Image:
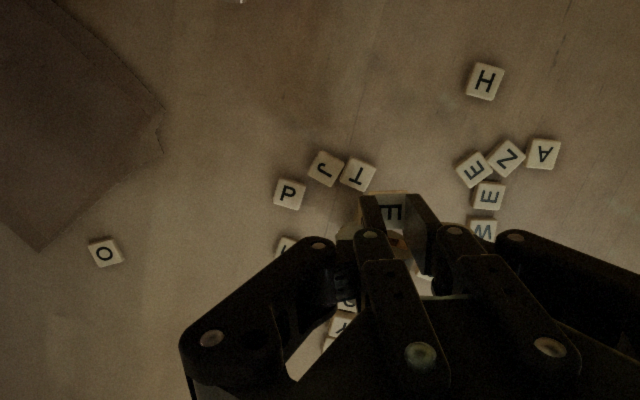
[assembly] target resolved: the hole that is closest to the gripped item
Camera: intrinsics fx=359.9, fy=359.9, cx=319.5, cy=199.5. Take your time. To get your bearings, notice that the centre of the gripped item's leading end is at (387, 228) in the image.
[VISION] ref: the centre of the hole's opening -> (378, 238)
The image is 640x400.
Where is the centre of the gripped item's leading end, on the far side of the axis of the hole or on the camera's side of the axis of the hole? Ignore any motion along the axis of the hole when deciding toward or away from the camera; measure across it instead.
camera's side
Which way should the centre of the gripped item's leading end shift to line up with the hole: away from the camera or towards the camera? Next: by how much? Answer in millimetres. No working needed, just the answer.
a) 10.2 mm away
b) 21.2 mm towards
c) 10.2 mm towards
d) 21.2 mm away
a
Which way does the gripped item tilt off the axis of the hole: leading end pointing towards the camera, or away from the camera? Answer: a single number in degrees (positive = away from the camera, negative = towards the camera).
+7
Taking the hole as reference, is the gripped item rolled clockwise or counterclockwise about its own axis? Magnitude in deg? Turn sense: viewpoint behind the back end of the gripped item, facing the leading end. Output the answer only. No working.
0 degrees
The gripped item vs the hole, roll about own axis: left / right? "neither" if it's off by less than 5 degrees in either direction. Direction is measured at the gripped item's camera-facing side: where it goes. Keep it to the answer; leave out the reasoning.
neither
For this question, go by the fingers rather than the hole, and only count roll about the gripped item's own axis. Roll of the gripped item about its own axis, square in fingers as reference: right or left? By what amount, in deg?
2 degrees left
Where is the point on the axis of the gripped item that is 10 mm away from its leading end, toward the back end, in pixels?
(388, 209)
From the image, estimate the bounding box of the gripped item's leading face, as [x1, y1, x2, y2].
[367, 226, 407, 231]
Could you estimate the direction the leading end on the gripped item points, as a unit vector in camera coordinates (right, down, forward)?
[0.04, 0.93, 0.36]
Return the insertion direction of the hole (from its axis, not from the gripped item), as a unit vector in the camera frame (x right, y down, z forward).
[-0.24, 0.91, 0.32]
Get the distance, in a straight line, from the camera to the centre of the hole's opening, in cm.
19.1 cm
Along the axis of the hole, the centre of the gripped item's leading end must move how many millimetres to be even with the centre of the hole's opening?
10.6 mm
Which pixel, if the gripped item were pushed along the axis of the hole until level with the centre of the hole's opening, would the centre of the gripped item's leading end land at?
(380, 247)
